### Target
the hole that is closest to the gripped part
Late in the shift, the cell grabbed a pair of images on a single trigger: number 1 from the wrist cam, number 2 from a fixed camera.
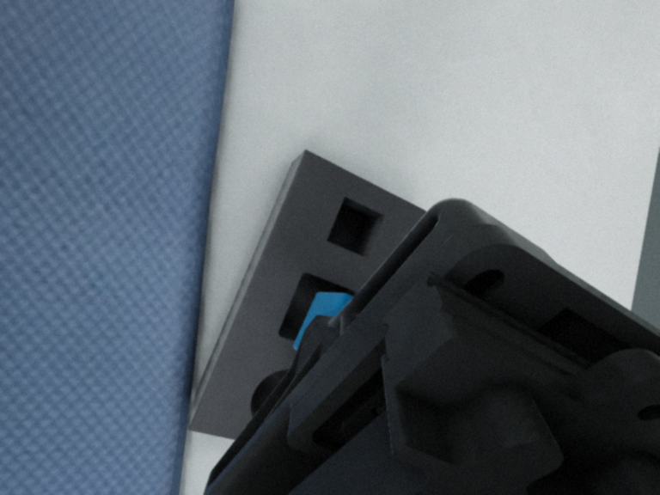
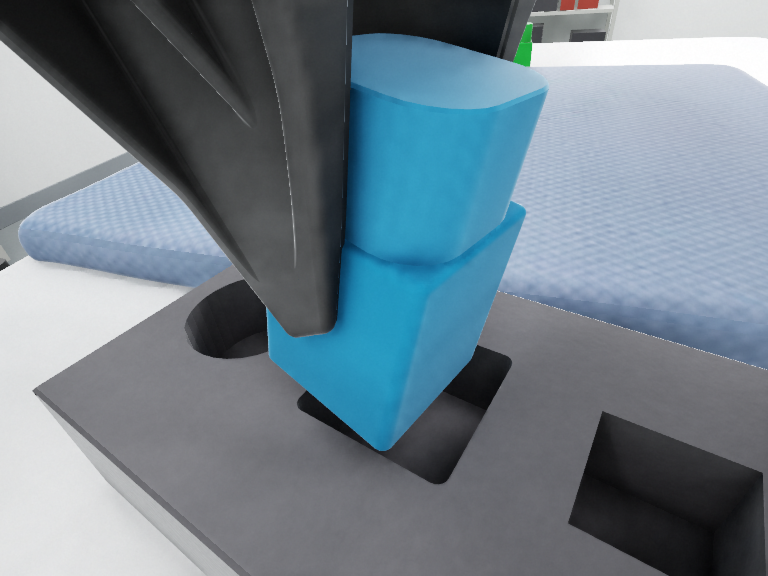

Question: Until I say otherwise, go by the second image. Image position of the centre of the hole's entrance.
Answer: (407, 381)
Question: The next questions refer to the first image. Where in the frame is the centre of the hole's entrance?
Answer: (321, 314)
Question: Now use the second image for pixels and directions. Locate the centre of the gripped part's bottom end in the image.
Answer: (373, 355)
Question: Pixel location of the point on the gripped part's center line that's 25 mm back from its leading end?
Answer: (389, 265)
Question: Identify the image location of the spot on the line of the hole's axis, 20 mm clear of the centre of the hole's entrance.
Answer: (403, 315)
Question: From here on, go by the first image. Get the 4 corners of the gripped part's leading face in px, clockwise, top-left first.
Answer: (317, 290), (367, 315), (344, 371), (291, 347)
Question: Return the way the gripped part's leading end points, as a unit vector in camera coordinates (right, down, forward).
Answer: [-0.33, 0.13, 0.93]
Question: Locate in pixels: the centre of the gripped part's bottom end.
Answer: (331, 330)
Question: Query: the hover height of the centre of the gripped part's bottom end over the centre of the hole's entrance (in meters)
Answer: 0.0105
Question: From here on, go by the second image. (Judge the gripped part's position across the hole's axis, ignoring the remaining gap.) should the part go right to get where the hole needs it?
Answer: yes
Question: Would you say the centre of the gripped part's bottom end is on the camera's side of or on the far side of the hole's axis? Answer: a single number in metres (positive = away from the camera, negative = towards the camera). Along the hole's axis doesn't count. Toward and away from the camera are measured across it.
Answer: -0.0013
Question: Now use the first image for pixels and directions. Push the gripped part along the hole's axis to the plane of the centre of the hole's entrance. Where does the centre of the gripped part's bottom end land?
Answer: (325, 325)
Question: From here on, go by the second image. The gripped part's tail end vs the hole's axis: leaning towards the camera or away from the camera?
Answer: towards
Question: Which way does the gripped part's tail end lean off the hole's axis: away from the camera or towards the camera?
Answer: towards
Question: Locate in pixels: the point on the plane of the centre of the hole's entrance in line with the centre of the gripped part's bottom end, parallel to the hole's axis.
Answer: (377, 388)
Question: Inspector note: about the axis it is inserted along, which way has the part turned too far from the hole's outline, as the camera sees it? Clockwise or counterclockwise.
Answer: clockwise
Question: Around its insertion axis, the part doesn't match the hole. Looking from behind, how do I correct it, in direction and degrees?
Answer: Counter-clockwise by 6°
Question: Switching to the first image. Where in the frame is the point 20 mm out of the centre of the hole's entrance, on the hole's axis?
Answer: (331, 324)
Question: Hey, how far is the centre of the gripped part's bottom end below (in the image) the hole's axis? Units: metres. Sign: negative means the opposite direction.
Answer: 0.0066
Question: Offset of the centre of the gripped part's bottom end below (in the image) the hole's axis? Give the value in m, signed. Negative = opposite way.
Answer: 0.0066
